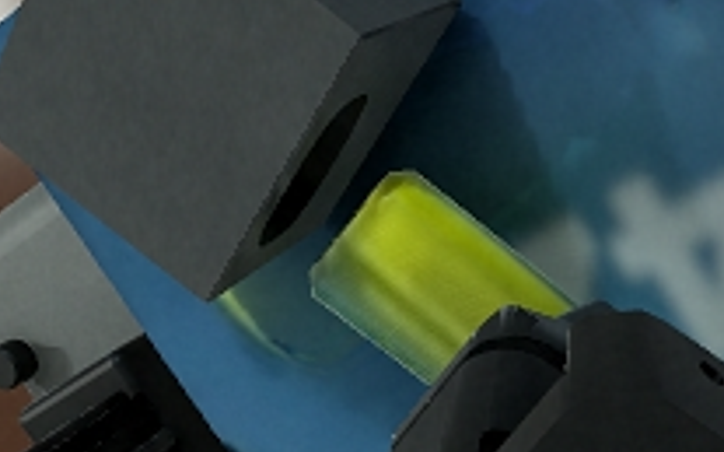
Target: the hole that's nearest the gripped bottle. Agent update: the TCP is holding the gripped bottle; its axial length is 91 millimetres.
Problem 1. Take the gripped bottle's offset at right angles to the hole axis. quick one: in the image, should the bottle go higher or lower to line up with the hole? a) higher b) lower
a

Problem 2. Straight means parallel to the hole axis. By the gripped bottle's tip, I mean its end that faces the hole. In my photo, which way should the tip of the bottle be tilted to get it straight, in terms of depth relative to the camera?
Away from the camera

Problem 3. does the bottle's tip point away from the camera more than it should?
no
